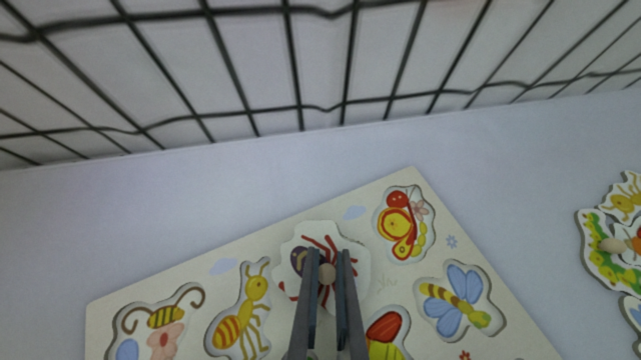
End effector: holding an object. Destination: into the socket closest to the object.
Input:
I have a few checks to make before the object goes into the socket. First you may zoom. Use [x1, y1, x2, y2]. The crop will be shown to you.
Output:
[230, 190, 400, 360]
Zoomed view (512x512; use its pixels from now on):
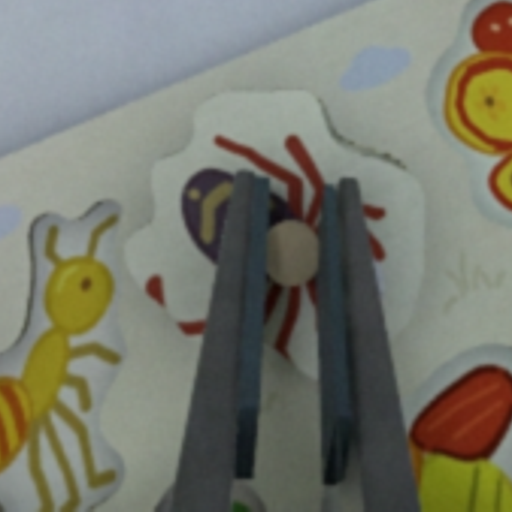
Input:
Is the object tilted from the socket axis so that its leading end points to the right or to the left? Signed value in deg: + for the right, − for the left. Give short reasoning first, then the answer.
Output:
Leading end at (277, 231)
10 mm back along its center line: (278, 246)
If it were straight, that would be at (277, 228)
The difference has a component of 1.5 px to the right
At about 4.83 px/mm, that's 1.5 / 4.83 = 0.3 mm
Its tail end leans asin(0.3 / 10) = 2° that way, so its leading end points to the left
So: -2
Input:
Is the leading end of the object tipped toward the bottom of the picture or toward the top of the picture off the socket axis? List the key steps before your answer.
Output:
Leading end at (277, 231)
10 mm back along its center line: (278, 246)
If it were straight, that would be at (277, 228)
The difference has a component of 18.2 px toward the bottom of the picture
At about 5.21 px/mm, that's 18.2 / 5.21 = 3.5 mm
Its tail end leans asin(3.5 / 10) = 20° that way, so its leading end points toward the top of the picture
So: Up
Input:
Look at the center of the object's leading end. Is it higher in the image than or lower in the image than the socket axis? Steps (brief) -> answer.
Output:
Leading end at (277, 231), socket at (296, 208)
Gap along the axis ≈ 31.4 mm
Pushed straight in, it lands at (279, 238)
Its miss has a component of 29.2 px toward the bottom of the picture
Scale that way ≈ 3.97 px/mm
Offset = 29.2 / 3.97 = 7.4 mm
So: Lower
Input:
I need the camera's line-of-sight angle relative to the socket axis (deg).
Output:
5°
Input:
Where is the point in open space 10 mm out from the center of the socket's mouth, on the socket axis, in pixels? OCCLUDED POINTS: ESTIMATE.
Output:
(296, 205)
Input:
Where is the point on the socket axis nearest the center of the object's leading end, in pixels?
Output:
(298, 196)
